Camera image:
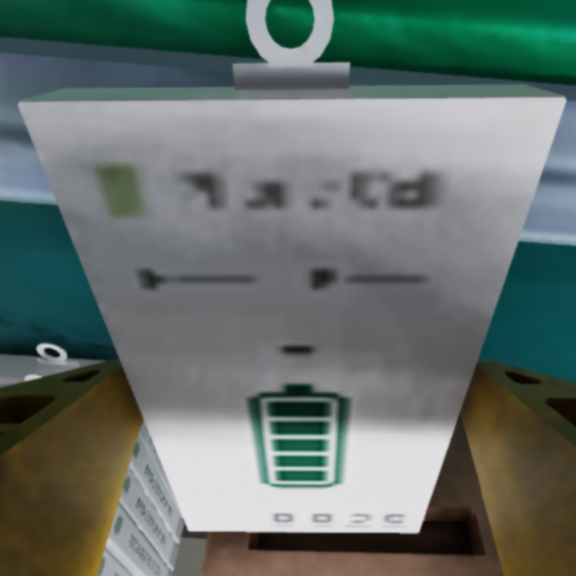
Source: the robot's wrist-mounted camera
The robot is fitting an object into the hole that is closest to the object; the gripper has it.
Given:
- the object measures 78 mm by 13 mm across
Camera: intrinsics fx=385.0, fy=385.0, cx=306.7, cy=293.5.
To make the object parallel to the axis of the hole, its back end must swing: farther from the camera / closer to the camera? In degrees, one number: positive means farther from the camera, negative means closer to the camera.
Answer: -7
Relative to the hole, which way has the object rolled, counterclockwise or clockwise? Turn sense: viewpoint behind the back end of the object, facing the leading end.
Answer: Counterclockwise
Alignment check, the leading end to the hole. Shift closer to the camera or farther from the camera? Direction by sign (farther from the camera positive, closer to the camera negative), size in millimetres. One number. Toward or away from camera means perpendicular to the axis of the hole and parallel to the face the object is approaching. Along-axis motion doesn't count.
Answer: -5.5
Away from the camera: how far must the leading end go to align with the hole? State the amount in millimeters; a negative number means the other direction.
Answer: -5.5
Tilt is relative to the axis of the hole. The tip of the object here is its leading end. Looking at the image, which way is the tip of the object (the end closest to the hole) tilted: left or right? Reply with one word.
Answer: left
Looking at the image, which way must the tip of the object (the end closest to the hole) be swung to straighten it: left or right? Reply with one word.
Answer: right
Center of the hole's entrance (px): (362, 528)
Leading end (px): (303, 513)
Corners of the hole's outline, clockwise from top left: (253, 504), (473, 507), (486, 555), (247, 549)
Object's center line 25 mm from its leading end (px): (302, 473)
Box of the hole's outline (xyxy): [247, 504, 486, 555]
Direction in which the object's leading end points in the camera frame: [0.01, 0.82, 0.57]
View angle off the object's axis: 25°
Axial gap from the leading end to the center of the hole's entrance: 5.6 mm
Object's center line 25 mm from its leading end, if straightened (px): (295, 484)
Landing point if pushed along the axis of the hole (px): (304, 518)
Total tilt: 9°
